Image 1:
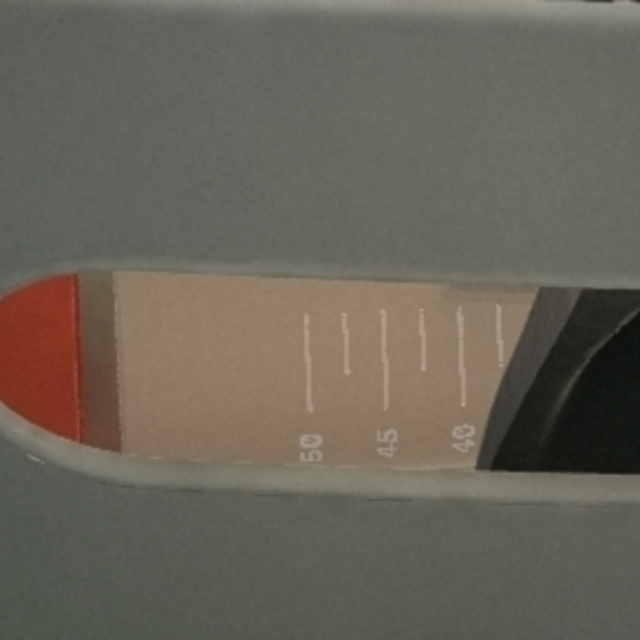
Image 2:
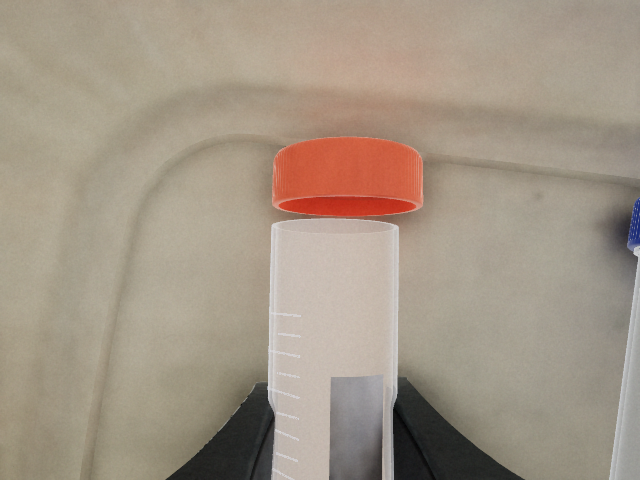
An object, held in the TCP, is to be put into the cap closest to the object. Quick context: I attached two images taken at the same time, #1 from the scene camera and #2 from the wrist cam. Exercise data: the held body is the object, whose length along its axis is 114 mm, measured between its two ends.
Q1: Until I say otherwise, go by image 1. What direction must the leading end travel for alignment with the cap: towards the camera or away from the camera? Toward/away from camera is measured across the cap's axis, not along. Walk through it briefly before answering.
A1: Image 1: leading end at (120, 361), cap at (77, 335)
Image 2: leading end at (334, 227), cap at (346, 207)
Let g be the gap along the axis, d the offset away from image 1's camera, and s the offset downward in image 1
s ≈ 3.1 mm
In image 1 it looks 4.6 mm out along the axis: 1.0 g + 0.02 d = 4.6
In image 2 it looks -2.8 mm across the axis (right is positive): 0.65 d - 0.76 s = -2.8
Solving: g = 4.6 mm, d = -0.7 mm
So: Away
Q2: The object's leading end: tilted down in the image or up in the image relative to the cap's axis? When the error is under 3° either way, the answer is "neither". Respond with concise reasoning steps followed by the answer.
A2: Leading end at (120, 361)
30 mm back along its center line: (392, 347)
If it were straight, that would be at (392, 351)
The difference has a component of 3.6 px up in the image
At about 9.0 px/mm, that's 3.6 / 9.0 = 0.4 mm
Its rear end leans asin(0.4 / 30) = 1° that way, so its leading end points down in the image
So: neither
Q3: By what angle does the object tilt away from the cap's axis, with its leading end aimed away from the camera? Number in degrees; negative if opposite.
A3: 1
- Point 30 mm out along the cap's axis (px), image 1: (349, 325)
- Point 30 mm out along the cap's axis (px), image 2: (345, 336)
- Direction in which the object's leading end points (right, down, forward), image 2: [0.02, -1.00, 0.09]
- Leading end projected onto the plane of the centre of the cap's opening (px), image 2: (335, 208)
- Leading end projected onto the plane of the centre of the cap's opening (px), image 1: (78, 362)
